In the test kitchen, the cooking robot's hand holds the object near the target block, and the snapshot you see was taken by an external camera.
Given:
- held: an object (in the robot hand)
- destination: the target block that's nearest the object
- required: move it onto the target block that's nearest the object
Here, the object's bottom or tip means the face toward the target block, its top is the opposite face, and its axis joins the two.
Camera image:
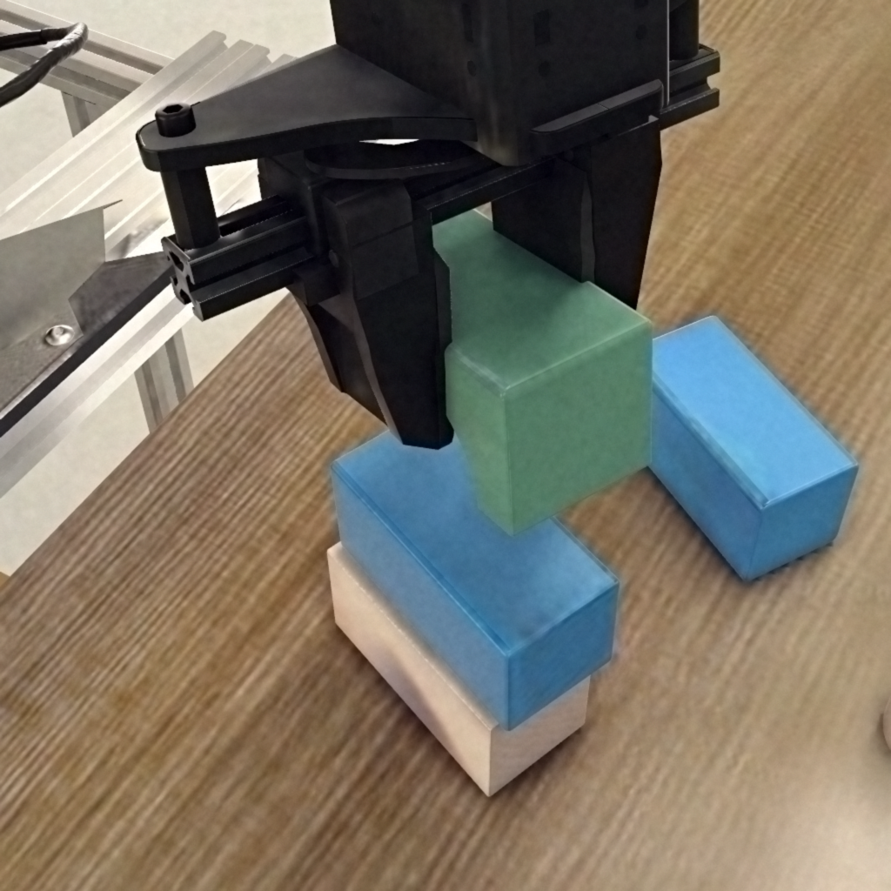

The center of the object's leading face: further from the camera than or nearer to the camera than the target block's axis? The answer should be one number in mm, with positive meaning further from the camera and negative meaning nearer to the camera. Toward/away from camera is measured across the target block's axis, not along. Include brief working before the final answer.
Bottom at [482, 417], target block at [469, 518]
Gap along the axis ≈ 34.2 mm
Pushed straight on, it lands at [481, 533]
Its miss has a component of 14.7 px nearer to the camera
Scale that way ≈ 3.85 px/mm
Offset = 14.7 / 3.85 = 3.8 mm
Final answer: -3.8

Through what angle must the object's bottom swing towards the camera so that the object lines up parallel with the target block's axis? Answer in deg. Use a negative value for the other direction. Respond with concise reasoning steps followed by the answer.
If it were straight, the object would be seen about 43° from end-on
It's seen about 53° from end-on
Its top leans 53 - 43 = 10° further from the camera, so its bottom points nearer to the camera
Final answer: -10

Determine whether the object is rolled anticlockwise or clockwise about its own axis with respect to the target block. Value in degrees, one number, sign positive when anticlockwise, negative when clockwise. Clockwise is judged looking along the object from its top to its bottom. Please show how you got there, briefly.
Across its bottom, its midline runs from [413, 451] to [547, 386]
Matched to the target block, that would run from [416, 452] to [545, 384]
So it's rolled about 3° clockwise
Final answer: -3
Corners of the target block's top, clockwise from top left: [325, 461], [437, 399], [625, 580], [507, 658]
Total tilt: 11°
